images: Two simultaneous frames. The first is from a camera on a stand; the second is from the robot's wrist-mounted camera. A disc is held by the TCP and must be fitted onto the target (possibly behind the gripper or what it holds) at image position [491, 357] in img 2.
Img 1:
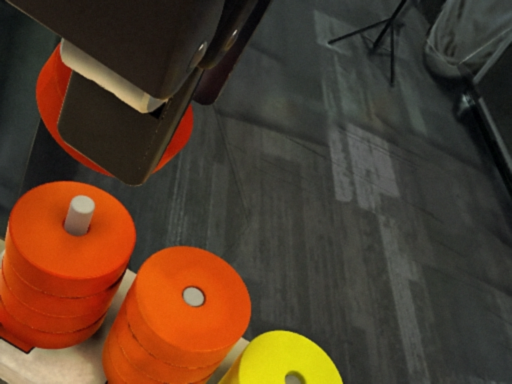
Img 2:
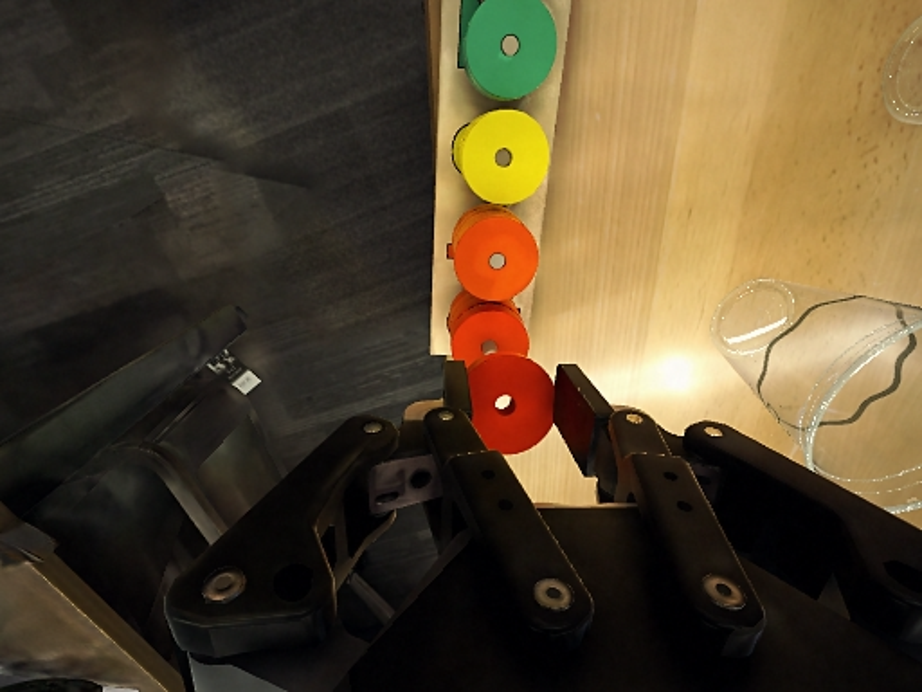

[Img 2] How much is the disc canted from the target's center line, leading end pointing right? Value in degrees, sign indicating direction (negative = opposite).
-7

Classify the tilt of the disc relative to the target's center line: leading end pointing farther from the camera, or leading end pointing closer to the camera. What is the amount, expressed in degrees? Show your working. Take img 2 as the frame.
Leading end at (502, 399)
10 mm back along its center line: (507, 405)
If it were straight, that would be at (506, 413)
The difference has a component of 6.7 px closer to the camera
At about 2.35 px/mm, that's 6.7 / 2.35 = 2.9 mm
Its back end leans asin(2.9 / 10) = 17° that way, so its leading end points farther from the camera
Answer: 17° farther
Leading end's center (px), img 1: (109, 113)
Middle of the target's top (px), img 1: (83, 203)
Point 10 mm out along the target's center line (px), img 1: (90, 180)
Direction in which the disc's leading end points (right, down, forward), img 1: [-0.63, 0.45, 0.64]
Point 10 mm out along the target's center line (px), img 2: (494, 367)
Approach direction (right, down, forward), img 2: [-0.05, -0.42, 0.91]
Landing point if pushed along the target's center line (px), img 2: (492, 358)
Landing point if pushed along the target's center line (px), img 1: (81, 203)

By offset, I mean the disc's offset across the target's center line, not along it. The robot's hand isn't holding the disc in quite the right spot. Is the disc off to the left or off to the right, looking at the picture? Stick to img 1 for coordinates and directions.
It's off to the left.
